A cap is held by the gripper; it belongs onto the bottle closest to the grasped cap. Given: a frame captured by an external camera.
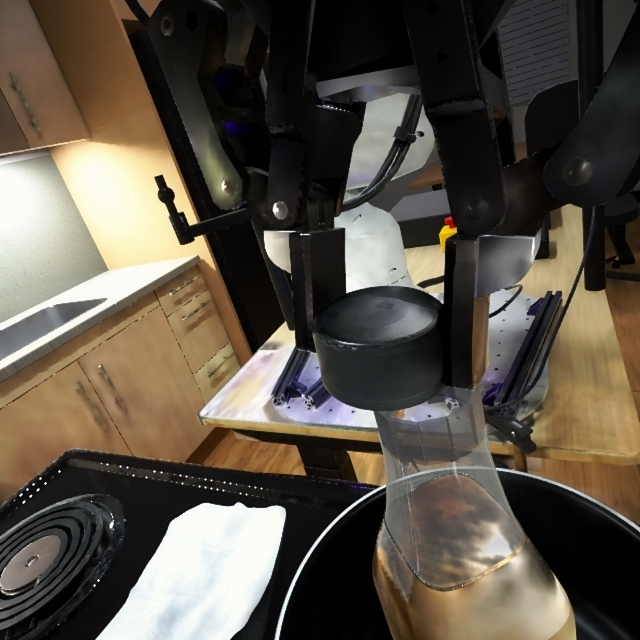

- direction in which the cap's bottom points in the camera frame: [0.17, 0.88, 0.44]
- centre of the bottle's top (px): (422, 388)
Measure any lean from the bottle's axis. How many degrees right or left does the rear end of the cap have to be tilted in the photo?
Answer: 6.0° left.
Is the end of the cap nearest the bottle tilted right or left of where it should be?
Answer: left
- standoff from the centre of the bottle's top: 14 mm
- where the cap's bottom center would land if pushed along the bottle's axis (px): (393, 406)
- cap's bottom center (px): (384, 369)
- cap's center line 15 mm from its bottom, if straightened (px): (373, 326)
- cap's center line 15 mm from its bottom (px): (379, 326)
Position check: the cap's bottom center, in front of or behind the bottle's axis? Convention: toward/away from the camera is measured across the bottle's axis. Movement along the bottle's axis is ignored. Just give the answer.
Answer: in front
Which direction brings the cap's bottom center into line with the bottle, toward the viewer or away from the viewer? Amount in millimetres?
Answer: away, 6 mm
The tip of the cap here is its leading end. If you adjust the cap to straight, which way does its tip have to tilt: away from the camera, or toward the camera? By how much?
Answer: Toward the camera, 2.0 degrees
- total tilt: 6.3°
